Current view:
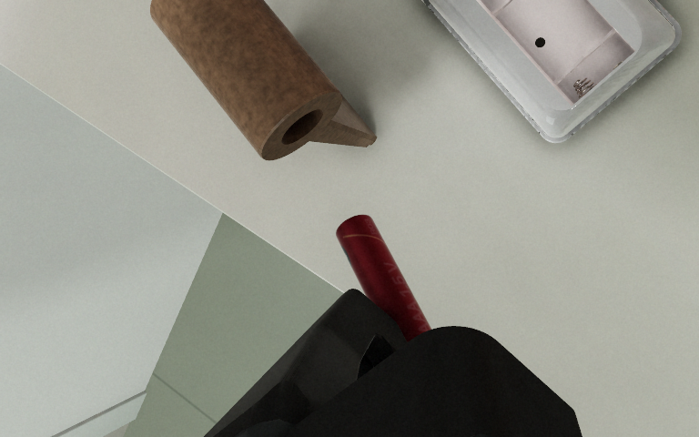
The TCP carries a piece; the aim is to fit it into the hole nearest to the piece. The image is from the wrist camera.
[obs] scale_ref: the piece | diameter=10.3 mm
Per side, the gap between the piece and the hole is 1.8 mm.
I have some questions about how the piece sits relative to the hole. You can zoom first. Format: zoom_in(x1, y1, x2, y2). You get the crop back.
zoom_in(250, 60, 570, 380)
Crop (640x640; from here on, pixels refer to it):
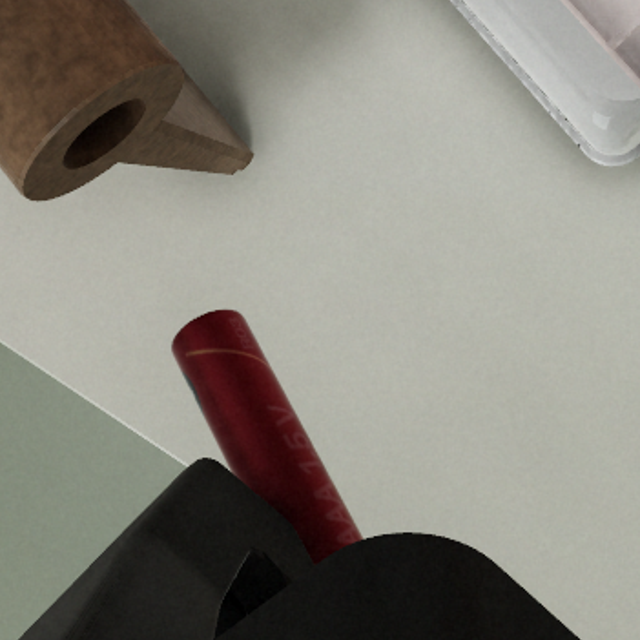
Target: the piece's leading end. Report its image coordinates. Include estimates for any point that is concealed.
(202, 324)
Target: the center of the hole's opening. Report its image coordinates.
(104, 134)
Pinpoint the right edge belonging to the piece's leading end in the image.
(237, 304)
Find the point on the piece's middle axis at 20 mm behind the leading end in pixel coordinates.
(271, 457)
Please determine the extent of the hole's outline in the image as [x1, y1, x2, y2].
[62, 99, 146, 169]
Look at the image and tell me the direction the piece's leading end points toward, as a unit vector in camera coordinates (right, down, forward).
[-0.41, -0.78, 0.47]
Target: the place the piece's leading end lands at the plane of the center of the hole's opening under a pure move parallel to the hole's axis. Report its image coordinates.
(61, 148)
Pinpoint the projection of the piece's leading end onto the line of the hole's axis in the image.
(242, 304)
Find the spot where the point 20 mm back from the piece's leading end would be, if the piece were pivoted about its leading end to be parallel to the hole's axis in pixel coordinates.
(303, 450)
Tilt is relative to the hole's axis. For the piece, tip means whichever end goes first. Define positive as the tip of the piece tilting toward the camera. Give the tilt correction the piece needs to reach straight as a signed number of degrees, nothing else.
18
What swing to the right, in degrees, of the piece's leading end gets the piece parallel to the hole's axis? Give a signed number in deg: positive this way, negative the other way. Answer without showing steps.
-10
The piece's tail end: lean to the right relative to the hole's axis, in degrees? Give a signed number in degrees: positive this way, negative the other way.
-10
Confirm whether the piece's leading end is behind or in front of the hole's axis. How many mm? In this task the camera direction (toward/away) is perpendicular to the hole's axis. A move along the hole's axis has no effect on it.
6 mm in front
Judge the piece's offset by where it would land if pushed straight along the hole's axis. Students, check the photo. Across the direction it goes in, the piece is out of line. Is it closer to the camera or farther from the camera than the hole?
Closer
